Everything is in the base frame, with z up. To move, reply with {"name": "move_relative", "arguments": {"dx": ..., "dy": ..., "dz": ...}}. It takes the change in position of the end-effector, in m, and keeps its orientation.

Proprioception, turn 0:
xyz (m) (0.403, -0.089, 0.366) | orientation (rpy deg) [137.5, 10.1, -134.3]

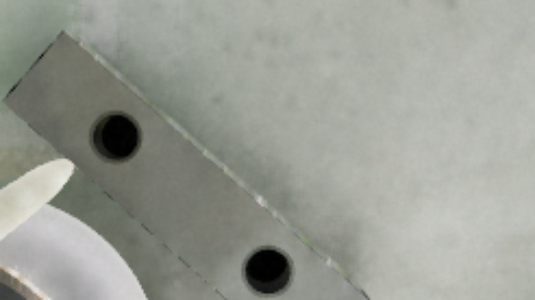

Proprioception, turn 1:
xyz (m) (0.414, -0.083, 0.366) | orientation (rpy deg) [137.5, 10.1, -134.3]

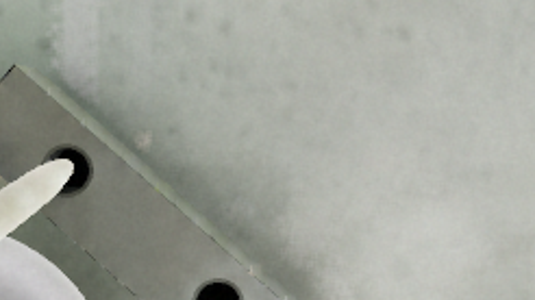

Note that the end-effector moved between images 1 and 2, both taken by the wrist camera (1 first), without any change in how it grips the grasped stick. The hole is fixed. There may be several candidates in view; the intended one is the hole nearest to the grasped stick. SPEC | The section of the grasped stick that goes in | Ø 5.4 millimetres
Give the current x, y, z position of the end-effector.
(0.414, -0.083, 0.366)

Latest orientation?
[137.5, 10.1, -134.3]

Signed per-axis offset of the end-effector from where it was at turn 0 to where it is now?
(0.011, 0.006, 0.000)
